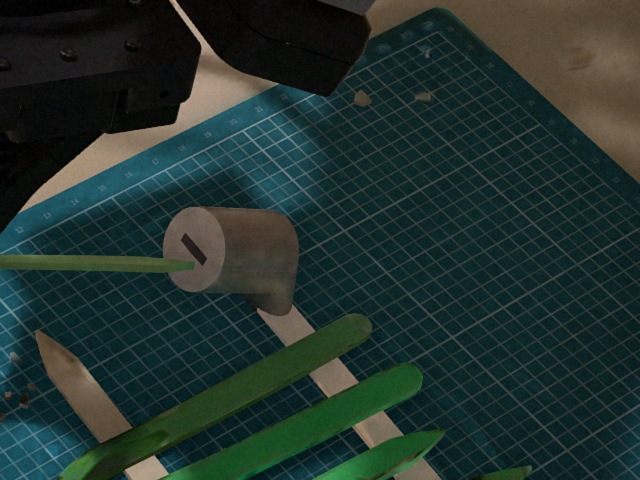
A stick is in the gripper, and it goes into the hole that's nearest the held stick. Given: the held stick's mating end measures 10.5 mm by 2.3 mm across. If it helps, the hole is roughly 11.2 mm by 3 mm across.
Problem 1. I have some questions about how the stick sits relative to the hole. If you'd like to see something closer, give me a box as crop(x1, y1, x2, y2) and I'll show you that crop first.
crop(50, 170, 220, 340)
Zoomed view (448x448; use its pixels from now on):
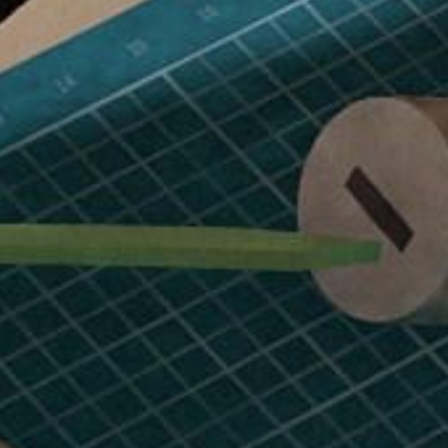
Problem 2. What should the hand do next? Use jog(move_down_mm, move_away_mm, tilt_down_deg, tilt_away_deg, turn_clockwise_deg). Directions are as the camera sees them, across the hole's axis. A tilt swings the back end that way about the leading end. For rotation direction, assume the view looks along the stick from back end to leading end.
jog(-4.4, 1.9, -1, -11, 27)
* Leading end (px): (379, 251)
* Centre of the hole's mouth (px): (378, 209)
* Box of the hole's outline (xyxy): [343, 163, 415, 254]
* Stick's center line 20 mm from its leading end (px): (223, 249)
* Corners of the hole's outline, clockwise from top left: (356, 163), (415, 233), (401, 254), (343, 185)
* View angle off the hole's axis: 43.0 degrees
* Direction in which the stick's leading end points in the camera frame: [0.77, 0.01, 0.63]
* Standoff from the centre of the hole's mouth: 1.8 mm
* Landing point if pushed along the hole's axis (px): (390, 251)
